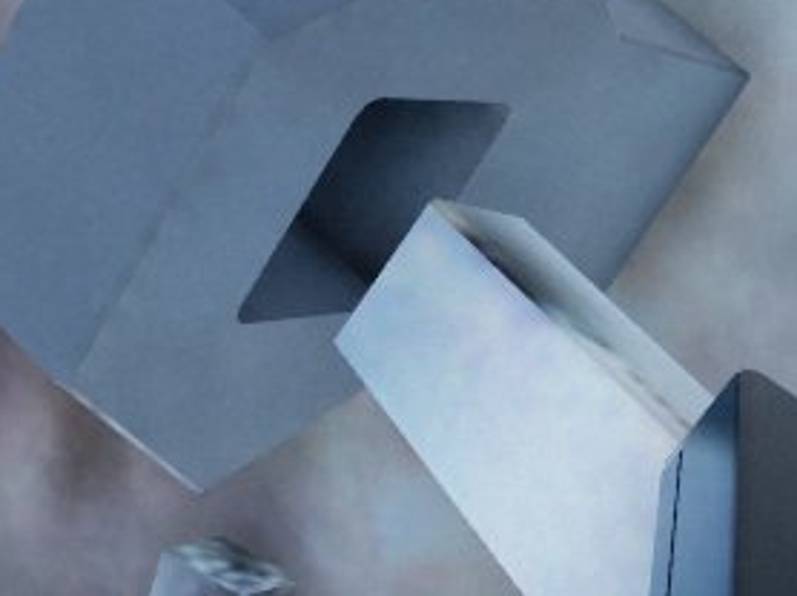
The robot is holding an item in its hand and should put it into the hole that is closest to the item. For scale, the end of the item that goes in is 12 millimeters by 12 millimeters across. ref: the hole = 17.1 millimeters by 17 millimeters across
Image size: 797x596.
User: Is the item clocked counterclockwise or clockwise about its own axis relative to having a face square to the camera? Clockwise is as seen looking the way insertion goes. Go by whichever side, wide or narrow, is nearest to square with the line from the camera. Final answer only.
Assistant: Counterclockwise
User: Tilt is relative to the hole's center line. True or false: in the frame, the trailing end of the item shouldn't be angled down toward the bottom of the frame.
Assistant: True
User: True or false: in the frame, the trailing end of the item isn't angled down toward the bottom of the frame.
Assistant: False
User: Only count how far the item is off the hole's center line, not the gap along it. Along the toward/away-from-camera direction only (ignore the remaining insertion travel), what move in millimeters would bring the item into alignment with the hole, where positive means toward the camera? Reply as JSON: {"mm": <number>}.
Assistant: {"mm": -3.2}
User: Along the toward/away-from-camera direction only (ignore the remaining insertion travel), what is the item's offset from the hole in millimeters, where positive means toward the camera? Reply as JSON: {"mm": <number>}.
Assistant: {"mm": 3.2}
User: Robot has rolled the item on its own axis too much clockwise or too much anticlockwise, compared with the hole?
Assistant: clockwise
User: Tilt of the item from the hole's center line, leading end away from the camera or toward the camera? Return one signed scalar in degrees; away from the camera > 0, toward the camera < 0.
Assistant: 3
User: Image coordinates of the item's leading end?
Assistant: (426, 273)
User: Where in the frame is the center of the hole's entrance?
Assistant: (378, 210)
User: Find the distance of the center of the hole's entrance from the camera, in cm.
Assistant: 13.6 cm
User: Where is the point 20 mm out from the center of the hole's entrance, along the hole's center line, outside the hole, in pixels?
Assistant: (604, 415)
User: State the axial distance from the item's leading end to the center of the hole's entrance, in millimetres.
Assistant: 6.7
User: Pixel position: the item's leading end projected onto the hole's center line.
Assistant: (451, 277)
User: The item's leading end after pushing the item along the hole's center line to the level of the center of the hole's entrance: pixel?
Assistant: (352, 205)
